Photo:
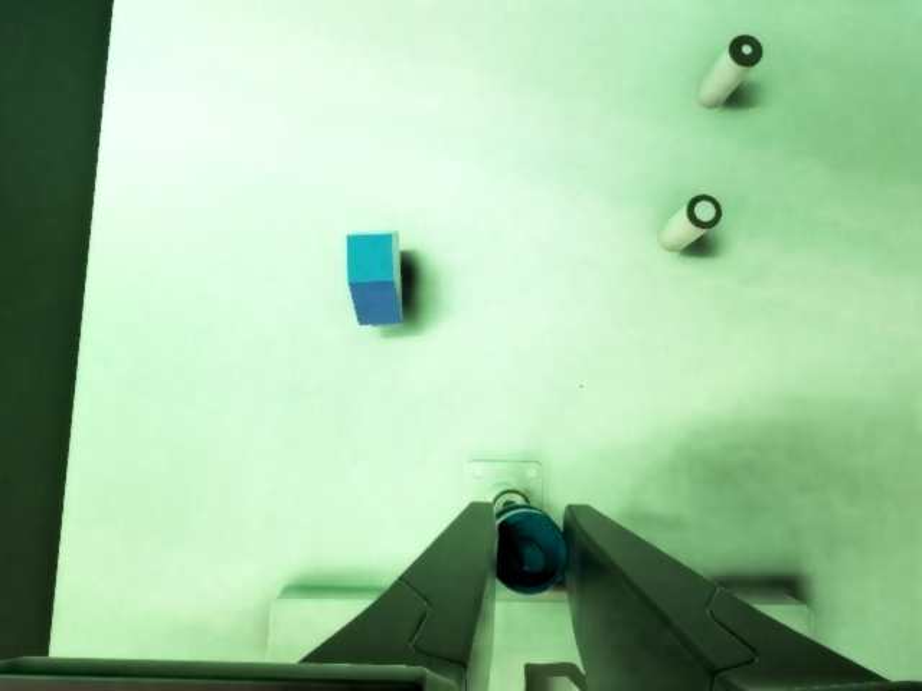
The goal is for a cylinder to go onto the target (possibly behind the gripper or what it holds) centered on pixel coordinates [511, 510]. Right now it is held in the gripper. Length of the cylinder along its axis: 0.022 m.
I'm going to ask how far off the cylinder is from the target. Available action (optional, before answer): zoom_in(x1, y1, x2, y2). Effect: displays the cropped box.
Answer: zoom_in(440, 450, 590, 600)
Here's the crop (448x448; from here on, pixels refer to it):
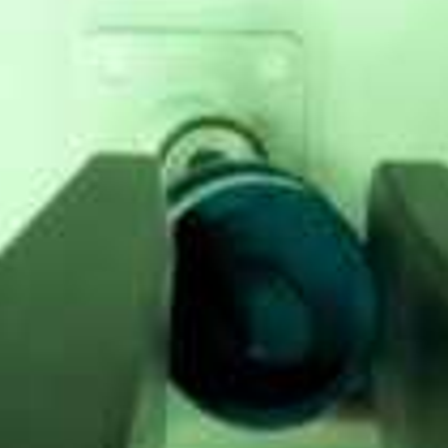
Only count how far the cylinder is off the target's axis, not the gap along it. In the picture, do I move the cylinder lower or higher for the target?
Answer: Move it higher in the picture.
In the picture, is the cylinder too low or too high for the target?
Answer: It's too low in the picture.
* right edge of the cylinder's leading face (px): (354, 272)
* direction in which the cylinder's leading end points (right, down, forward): [0.01, 0.20, 0.98]
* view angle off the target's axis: 10 degrees
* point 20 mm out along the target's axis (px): (249, 232)
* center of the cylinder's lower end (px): (241, 272)
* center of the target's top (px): (212, 179)
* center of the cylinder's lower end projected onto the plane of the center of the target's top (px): (230, 253)
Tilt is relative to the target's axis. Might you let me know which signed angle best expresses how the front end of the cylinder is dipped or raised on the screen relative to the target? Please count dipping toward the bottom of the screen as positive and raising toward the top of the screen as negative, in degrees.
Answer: +5°
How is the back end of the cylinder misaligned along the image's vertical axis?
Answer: Tilted up
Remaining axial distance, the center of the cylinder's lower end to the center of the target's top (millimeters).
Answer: Can't tell exactly from nearly end-on: probably 3 to 17 mm. A side view would help.
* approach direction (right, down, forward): [-0.02, 0.12, 0.99]
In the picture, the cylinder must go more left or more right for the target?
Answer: More left
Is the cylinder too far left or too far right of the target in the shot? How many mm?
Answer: Right, 1.2 mm
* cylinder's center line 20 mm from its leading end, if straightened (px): (287, 350)
